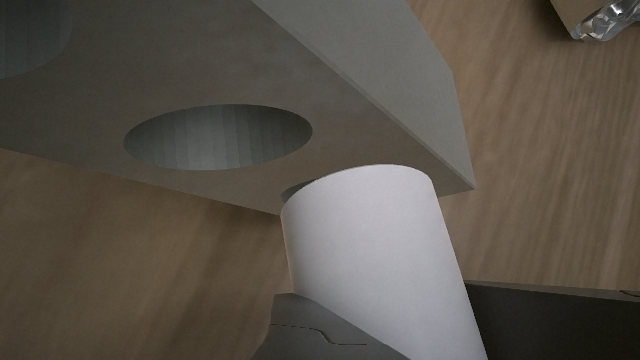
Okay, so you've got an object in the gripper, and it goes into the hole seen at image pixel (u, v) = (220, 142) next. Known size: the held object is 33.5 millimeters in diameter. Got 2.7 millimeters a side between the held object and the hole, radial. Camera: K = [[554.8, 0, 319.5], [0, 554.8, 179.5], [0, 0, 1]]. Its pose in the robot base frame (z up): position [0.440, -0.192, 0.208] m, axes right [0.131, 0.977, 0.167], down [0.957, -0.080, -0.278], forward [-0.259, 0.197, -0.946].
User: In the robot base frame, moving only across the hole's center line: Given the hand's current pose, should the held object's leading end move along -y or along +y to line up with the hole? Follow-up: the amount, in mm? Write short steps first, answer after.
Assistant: Move right ≈ -27.2 mm, along [0.00, 0.99, 0.15]
Move to the far side ≈ -7.0 mm, along [0.00, 0.15, -0.99]
y: -27.2 × 0.99 + -7.0 × 0.15 = -28.0 mm
So: 28.0 mm -y
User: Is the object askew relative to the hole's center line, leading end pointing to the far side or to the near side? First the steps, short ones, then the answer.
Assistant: If it were straight, the object would be seen about 78° from end-on
It's seen about 65° from end-on
Its rear end leans 78 - 65 = 13° to the near side, so its leading end points to the far side
So: far side
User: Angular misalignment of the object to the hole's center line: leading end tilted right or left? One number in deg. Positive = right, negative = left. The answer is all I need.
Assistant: -3
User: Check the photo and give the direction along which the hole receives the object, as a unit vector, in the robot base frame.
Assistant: [-1.00, 0.00, 0.00]
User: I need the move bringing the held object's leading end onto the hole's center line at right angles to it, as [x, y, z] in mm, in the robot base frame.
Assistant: [0.0, -27.9, 2.9]
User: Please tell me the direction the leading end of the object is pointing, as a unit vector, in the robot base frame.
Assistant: [-0.97, -0.01, -0.24]
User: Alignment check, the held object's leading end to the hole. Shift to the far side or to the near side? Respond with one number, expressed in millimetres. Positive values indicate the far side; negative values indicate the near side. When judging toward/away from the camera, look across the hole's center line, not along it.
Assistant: -7.0
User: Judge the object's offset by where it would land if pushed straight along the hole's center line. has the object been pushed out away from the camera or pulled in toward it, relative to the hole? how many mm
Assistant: pushed out away from the camera, 7.0 mm
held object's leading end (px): (356, 203)
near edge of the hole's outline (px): (204, 105)
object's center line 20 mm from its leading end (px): (377, 291)
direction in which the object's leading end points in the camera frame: [-0.18, -0.86, 0.47]
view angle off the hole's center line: 70 deg
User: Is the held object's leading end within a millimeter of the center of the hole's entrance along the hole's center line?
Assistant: no
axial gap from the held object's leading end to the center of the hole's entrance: 15.2 mm
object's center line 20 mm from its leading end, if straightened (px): (370, 296)
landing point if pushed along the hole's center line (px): (346, 138)
